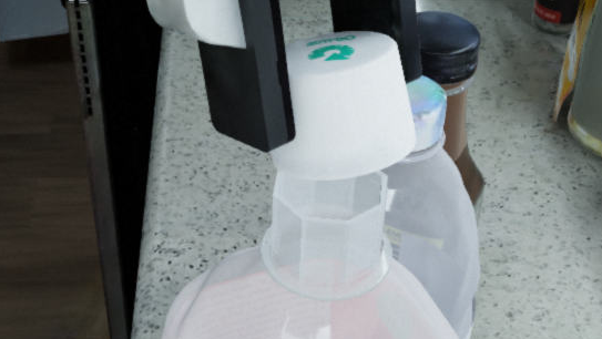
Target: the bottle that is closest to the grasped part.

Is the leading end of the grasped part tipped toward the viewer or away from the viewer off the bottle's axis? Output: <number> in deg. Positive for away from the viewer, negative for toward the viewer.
-14

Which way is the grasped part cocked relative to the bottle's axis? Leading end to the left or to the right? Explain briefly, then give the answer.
Leading end at [343, 149]
20 mm back along its center line: [329, 66]
If it were straight, that would be at [349, 76]
The difference has a component of 21.5 px to the left
At about 4.64 px/mm, that's 21.5 / 4.64 = 4.6 mm
Its rear end leans asin(4.6 / 20) = 13° that way, so its leading end points to the right
Answer: right

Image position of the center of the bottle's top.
[331, 185]

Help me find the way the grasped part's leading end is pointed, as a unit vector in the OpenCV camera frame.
[0.18, 0.90, 0.40]

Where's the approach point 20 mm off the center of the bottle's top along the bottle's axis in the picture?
[336, 116]

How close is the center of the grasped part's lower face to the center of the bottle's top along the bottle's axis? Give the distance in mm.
10.4 mm

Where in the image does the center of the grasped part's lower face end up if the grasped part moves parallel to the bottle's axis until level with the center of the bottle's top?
[341, 184]
